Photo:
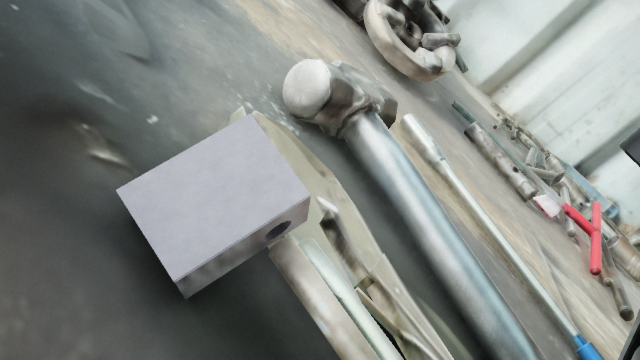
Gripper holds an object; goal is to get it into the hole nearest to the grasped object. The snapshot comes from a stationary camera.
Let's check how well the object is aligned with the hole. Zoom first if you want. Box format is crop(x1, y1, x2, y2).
crop(210, 190, 380, 360)
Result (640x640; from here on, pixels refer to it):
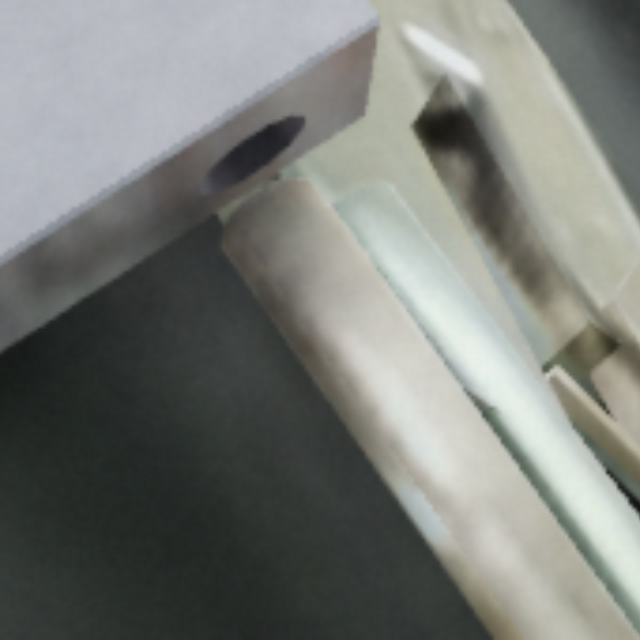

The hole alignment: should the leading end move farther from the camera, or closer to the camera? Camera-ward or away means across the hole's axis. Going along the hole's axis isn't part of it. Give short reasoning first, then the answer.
Leading end at (258, 201), hole at (252, 154)
Gap along the axis ≈ 1.9 mm
Pushed straight in, it lands at (247, 185)
Its miss has a component of 21.6 px farther from the camera
Scale that way ≈ 2.88 px/mm
Offset = 21.6 / 2.88 = 7.5 mm
Answer: Closer

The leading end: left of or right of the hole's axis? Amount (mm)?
Left, 2.0 mm

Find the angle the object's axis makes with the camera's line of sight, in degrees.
76°
